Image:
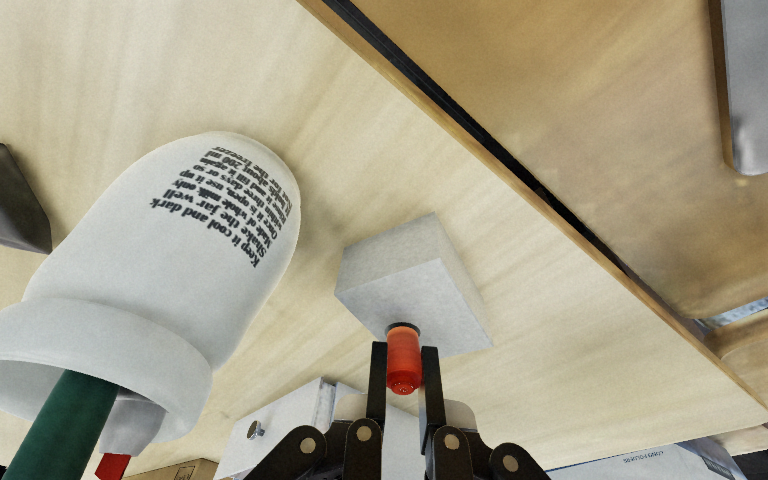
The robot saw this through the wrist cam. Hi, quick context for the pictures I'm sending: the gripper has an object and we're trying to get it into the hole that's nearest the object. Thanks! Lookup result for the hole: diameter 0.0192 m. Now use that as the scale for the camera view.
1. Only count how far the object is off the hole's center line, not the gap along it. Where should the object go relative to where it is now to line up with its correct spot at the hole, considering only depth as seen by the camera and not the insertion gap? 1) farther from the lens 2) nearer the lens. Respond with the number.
1

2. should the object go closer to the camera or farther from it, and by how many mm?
farther from the camera, 5.9 mm

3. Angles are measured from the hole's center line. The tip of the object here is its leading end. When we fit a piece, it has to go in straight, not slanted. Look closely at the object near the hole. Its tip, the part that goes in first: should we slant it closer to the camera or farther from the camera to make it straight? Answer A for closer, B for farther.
A
